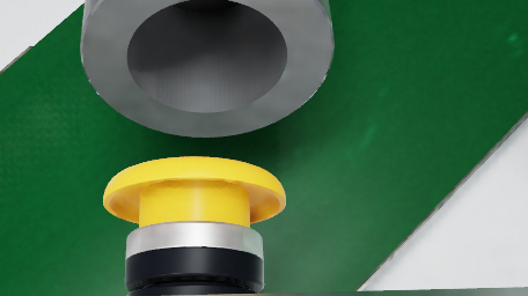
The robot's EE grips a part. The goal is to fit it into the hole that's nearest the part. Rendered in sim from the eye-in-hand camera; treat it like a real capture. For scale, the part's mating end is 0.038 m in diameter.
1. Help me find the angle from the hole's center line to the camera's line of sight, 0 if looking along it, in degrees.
46°
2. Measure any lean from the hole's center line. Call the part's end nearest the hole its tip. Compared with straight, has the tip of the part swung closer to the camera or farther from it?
closer
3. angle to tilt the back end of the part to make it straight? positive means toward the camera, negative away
+16°
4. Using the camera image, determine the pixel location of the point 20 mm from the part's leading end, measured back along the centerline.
(194, 273)
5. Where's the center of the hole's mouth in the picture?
(207, 60)
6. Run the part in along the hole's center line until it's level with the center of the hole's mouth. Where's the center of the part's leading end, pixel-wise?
(193, 51)
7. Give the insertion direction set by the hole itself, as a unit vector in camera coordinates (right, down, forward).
[0.00, -0.84, 0.54]
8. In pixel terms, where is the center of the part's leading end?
(194, 180)
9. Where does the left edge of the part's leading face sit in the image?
(111, 181)
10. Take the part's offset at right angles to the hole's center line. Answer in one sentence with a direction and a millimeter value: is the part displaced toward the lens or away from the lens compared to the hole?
It is displaced 3.2 mm toward the lens.
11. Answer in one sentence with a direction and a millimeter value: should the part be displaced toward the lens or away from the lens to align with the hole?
It should be displaced 3.2 mm away from the lens.
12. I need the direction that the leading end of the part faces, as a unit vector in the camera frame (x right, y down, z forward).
[0.00, -0.96, 0.30]
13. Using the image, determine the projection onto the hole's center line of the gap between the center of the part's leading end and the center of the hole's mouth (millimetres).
37.6 mm
